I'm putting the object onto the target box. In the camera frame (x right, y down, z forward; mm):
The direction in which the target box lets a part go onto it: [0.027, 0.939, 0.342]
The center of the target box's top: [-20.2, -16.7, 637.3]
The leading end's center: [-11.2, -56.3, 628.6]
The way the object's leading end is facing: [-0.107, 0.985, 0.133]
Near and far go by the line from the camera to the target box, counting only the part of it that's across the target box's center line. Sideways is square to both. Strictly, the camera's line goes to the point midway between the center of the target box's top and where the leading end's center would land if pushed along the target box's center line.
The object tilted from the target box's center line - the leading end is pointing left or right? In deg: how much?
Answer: left, 8 degrees

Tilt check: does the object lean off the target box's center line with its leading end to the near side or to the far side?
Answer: near side

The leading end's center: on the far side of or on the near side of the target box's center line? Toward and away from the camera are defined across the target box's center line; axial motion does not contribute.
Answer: far side

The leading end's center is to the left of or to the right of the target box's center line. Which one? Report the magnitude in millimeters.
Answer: right, 10 mm
